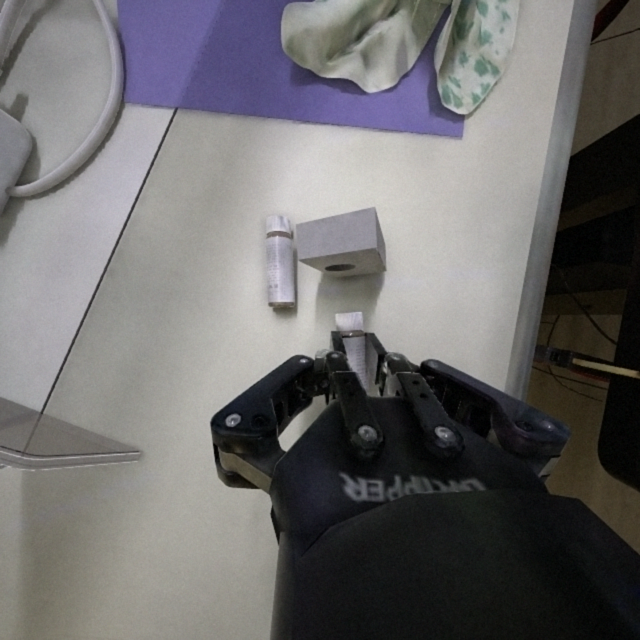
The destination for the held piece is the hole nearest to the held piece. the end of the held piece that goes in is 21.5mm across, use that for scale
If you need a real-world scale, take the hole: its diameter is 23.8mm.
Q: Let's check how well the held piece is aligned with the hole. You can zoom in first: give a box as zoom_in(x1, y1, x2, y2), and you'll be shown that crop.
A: zoom_in(300, 230, 460, 390)
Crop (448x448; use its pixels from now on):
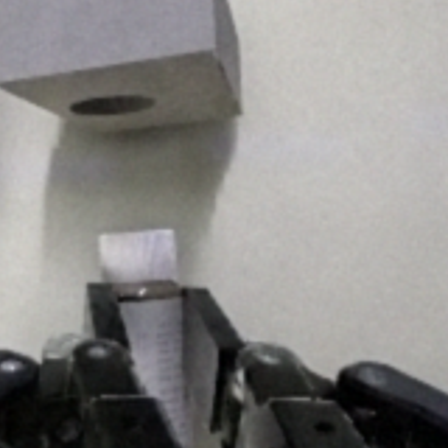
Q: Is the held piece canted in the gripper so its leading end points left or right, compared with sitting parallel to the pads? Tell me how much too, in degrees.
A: Left, 6 deg
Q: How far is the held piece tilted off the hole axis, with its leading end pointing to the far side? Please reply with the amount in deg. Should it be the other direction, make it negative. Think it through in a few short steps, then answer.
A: If it were straight, the held piece would be seen about 90° from end-on
It's seen about 88° from end-on
Its rear end leans 90 - 88 = 2° to the near side, so its leading end points to the far side
So: +2
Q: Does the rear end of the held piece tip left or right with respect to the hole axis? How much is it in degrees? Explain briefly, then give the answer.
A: Leading end at x=136, y=232
30 mm back along its center line: x=143, y=338
If it were straight, that would be at x=141, y=337
The difference has a component of 2.0 px right
At about 3.55 px/mm, that's 2.0 / 3.55 = 0.6 mm
Its rear end leans asin(0.6 / 30) = 1° that way, so its leading end points left
So: Right, 1 deg
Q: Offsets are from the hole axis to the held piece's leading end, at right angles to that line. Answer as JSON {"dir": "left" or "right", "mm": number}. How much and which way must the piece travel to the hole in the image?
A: {"dir": "left", "mm": 4.8}
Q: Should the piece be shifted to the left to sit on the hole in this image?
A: Yes
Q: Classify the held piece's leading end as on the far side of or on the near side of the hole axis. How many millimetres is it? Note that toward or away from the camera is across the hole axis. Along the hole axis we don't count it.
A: Unclear from this view: probably between 5.0 mm to the far side and 20.0 mm to the far side. A closer look or another angle would help.
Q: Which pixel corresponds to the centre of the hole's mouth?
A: x=112, y=106
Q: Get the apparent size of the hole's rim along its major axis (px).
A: 88 px
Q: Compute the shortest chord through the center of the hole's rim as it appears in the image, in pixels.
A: 18 px
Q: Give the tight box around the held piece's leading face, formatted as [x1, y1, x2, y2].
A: [99, 229, 173, 235]
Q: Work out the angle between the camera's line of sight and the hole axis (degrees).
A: 78 deg
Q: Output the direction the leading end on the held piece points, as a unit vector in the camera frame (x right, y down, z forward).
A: [-0.07, -1.00, 0.01]
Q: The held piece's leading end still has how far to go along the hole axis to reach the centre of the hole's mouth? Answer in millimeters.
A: 34.8 mm
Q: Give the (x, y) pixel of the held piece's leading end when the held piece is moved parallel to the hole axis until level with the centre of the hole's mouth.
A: x=130, y=110
